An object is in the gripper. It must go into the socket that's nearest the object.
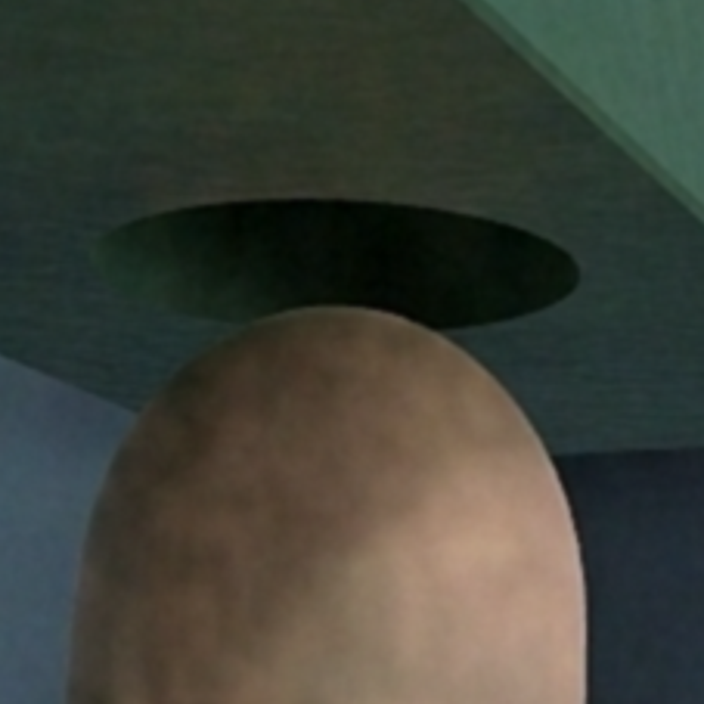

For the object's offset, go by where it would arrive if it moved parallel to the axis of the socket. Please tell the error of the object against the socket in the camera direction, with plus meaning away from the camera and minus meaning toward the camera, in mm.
-3.4 mm

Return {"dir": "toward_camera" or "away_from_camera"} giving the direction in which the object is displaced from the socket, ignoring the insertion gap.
{"dir": "toward_camera"}

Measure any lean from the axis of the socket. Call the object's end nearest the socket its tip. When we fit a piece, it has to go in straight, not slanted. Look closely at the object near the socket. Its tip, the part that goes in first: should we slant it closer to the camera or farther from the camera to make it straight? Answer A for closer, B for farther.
A

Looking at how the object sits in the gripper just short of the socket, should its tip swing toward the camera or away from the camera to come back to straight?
Its tip should swing 7° toward the camera.

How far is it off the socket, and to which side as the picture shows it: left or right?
0.7 mm to the right

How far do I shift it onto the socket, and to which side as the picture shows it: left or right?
0.7 mm to the left
